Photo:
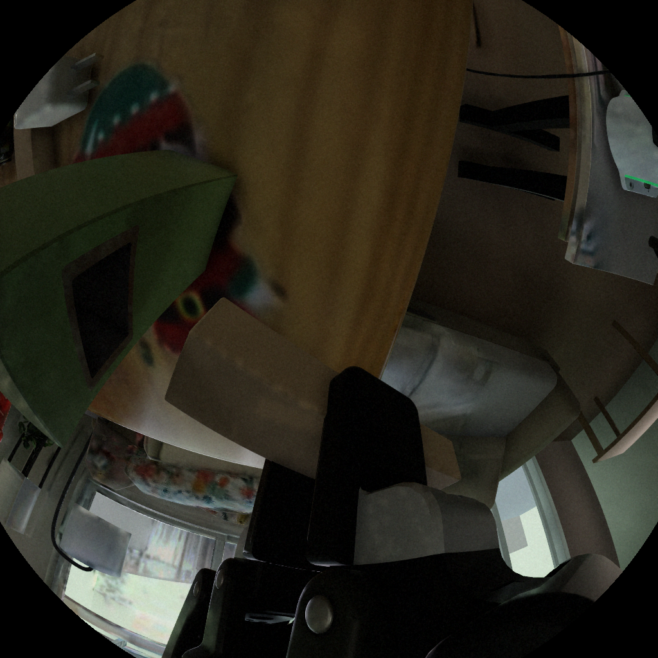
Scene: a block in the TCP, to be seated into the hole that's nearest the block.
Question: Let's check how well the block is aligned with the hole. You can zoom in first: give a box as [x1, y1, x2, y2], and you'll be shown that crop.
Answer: [20, 140, 390, 510]
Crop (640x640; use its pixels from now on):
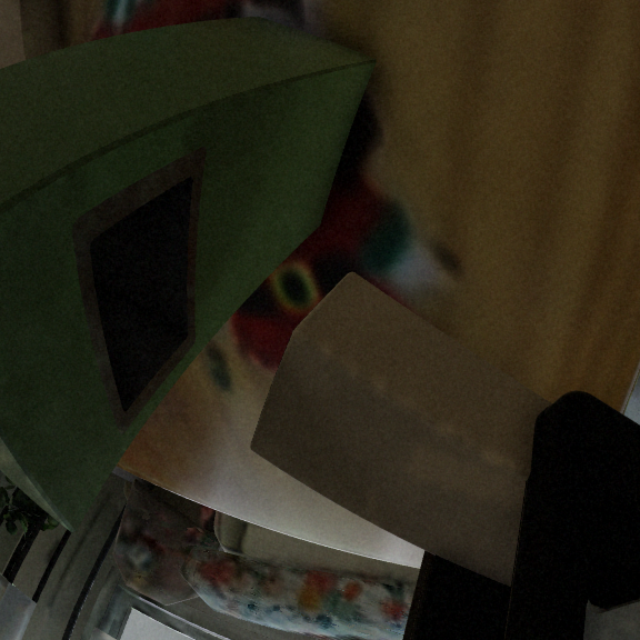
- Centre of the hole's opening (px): [148, 301]
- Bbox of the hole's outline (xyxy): [89, 174, 193, 414]
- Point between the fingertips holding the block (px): [553, 482]
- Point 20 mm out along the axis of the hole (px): [289, 378]
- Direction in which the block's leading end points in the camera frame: [-0.79, -0.55, -0.26]
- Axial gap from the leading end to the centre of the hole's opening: 18.1 mm
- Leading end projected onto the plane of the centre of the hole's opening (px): [179, 302]
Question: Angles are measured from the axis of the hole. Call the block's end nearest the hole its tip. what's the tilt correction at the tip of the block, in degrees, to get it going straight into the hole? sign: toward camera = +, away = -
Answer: -4°
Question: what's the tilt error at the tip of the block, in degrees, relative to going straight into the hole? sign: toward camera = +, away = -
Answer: +4°
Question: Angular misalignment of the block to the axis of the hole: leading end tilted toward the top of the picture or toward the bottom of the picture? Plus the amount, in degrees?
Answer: 8° up
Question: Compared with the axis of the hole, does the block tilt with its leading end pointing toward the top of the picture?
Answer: Yes
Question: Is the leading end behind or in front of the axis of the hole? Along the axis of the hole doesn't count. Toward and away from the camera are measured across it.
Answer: Behind
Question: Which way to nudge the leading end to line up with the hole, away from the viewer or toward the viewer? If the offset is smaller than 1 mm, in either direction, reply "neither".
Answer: Toward
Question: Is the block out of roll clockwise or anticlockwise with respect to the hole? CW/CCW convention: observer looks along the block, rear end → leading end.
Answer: Clockwise
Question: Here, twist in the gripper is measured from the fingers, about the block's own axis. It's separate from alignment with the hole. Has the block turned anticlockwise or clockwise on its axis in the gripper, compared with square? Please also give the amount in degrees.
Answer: 3° clockwise
